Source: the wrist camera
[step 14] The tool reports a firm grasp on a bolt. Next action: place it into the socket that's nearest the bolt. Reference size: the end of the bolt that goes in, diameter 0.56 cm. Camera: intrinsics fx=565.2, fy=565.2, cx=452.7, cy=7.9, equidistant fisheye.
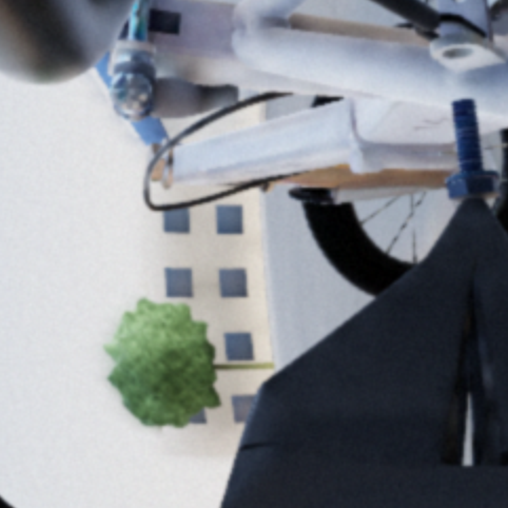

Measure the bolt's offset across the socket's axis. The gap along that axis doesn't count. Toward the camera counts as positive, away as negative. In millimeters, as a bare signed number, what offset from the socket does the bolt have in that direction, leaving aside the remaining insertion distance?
-3
